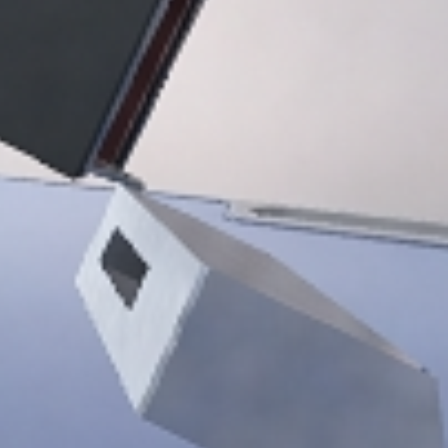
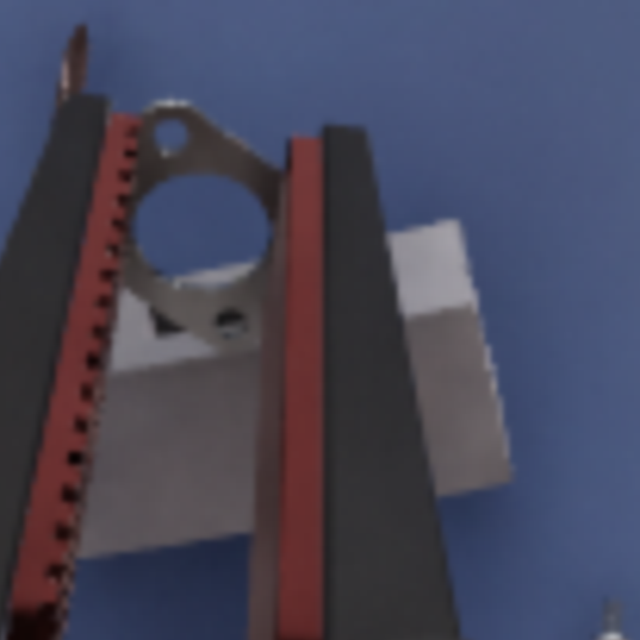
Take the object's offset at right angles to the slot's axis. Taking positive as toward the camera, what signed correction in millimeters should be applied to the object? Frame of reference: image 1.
-2.9 mm
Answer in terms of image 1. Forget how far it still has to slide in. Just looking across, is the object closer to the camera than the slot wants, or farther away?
closer
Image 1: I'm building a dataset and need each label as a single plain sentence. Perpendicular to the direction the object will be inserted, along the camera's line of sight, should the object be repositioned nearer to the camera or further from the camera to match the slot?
It should be repositioned further from the camera.
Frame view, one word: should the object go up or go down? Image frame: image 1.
down
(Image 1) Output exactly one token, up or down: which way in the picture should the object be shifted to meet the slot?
down
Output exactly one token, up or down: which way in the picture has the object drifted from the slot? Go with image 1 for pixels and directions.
up
